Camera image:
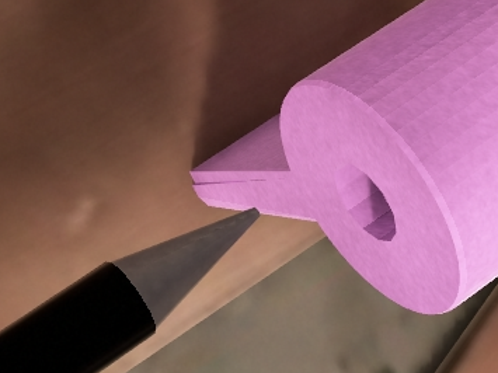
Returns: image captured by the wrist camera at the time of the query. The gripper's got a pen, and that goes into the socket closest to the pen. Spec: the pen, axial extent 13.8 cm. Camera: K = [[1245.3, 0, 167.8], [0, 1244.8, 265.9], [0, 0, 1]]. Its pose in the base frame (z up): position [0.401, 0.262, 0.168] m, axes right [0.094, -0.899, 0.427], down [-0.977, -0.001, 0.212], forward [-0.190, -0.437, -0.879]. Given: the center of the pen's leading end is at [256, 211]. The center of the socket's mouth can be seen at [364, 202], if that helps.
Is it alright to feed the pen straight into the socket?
No. Shift the pen 5.0 mm down in the image and 7.0 mm away from the camera. Then slide it straight in.
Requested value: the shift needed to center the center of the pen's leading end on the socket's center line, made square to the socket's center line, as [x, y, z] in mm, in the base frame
[-6.3, -4.1, -4.1]
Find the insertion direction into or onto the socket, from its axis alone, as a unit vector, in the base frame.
[0.55, -0.83, 0.00]
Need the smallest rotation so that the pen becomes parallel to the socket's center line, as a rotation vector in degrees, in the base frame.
[0, 0, 0]
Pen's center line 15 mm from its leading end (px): [121, 303]
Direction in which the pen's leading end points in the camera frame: [0.80, -0.54, 0.25]
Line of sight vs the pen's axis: 70.8 degrees
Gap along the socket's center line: 12.2 mm
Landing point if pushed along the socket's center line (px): [360, 141]
